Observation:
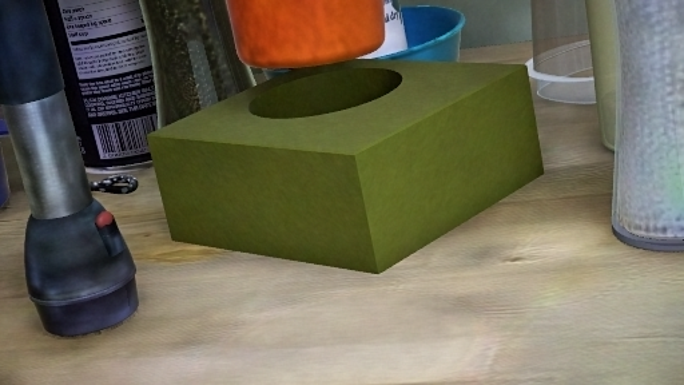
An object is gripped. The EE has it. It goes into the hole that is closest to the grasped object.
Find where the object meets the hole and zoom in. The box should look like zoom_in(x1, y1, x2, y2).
zoom_in(160, 0, 490, 330)
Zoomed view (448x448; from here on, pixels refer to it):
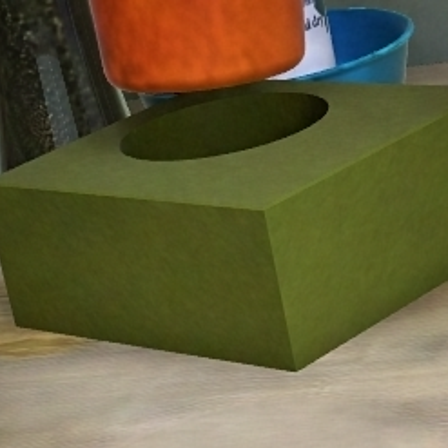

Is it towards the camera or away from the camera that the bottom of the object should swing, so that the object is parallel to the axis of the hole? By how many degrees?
5° away

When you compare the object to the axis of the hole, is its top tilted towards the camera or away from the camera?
Away

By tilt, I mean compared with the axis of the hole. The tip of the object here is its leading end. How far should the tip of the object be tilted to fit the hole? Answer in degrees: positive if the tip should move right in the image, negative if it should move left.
+4°

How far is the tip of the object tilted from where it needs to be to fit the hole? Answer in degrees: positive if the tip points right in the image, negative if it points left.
-4°

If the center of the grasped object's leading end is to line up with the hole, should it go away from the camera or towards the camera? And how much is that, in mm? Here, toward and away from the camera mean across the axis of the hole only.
Unclear from this view: probably between 2.0 mm towards and 9.0 mm away. I'd look again from closer, or from another side.
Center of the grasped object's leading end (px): [207, 76]
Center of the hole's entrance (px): [223, 125]
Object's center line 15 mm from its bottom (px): [201, 31]
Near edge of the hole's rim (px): [229, 153]
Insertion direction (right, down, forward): [0.19, 0.93, 0.32]
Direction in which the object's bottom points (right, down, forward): [0.12, 0.96, 0.24]
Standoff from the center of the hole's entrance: 18.0 mm
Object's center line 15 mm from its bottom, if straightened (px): [198, 32]
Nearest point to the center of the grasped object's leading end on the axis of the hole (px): [213, 73]
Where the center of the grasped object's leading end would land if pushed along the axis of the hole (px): [217, 128]
